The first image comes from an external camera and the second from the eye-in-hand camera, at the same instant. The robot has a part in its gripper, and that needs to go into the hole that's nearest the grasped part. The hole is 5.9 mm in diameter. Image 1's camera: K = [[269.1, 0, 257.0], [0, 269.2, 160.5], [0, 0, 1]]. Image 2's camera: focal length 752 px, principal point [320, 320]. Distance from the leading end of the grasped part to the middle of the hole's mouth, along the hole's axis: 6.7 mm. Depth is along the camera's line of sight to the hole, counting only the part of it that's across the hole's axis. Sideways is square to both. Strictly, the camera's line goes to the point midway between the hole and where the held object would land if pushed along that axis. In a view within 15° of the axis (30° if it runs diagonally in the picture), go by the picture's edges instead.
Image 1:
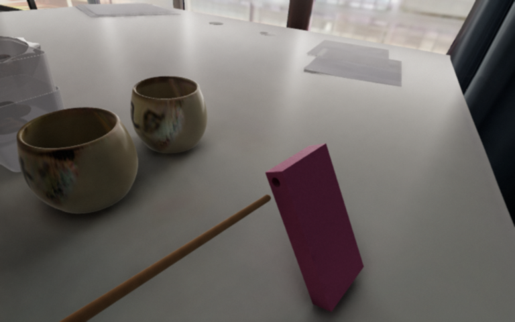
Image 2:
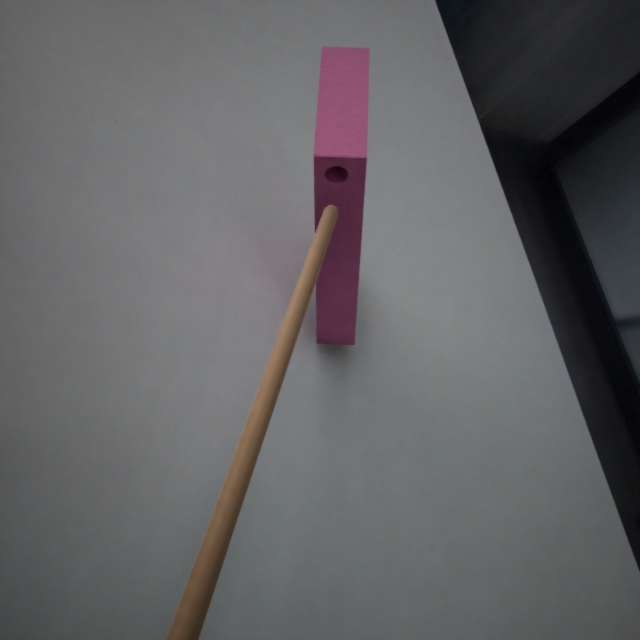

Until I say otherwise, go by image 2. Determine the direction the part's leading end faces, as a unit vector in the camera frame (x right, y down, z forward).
[0.27, -0.84, 0.48]
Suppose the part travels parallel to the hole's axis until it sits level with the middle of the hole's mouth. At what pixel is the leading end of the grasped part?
[333, 187]
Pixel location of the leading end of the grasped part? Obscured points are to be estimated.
[332, 207]
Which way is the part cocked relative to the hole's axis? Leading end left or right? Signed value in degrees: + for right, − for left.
12.9
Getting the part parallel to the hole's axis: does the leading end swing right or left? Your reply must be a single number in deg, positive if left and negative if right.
12.9
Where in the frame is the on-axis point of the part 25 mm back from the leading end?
[305, 286]
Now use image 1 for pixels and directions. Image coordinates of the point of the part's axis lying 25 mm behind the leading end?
[230, 221]
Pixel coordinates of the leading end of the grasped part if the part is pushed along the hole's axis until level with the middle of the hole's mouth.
[278, 190]
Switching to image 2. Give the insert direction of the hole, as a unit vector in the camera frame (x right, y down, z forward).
[0.05, -0.84, 0.55]
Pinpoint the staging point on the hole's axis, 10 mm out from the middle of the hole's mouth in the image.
[335, 204]
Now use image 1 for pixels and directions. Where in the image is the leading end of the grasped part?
[270, 196]
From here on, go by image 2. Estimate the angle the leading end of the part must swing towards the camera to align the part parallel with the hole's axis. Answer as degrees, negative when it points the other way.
-3.8
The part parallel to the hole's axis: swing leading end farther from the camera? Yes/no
Yes
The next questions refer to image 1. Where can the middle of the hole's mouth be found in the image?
[275, 182]
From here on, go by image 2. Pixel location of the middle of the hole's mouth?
[336, 174]
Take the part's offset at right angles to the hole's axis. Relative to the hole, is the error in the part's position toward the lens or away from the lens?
Away from the lens
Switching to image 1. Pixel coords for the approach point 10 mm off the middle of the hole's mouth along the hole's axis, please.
[263, 190]
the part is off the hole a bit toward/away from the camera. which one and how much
away, 2.5 mm
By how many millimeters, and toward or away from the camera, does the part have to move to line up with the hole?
2.5 mm toward the camera.
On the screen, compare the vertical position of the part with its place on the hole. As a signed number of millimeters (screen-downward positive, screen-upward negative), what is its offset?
+4.3 mm
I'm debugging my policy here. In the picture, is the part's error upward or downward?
Downward
